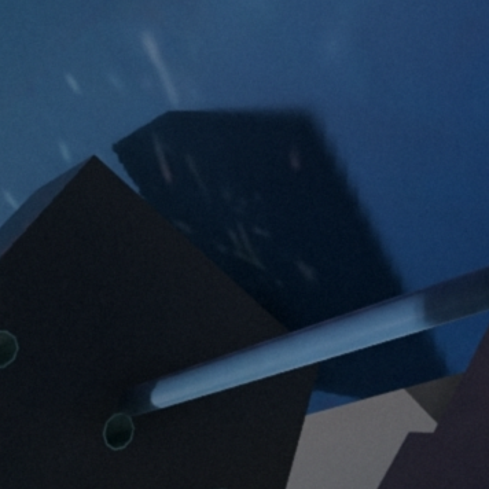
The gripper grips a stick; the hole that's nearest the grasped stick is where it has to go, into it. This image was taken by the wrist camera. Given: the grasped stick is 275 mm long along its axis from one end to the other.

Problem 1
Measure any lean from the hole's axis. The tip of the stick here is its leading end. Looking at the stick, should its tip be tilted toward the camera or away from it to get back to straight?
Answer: toward

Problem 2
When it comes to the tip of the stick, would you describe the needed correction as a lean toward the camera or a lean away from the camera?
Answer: Toward

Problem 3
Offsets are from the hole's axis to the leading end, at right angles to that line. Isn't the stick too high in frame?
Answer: Yes

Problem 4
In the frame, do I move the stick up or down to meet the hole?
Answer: down

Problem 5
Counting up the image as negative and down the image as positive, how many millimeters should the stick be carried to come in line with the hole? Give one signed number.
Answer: +5.8 mm

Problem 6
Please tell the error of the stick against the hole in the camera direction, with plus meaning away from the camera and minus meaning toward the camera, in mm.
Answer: +2.4 mm

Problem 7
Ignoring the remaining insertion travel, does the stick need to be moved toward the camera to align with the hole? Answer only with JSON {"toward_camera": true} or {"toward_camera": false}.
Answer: {"toward_camera": true}

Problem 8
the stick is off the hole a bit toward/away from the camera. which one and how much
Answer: away, 2.4 mm
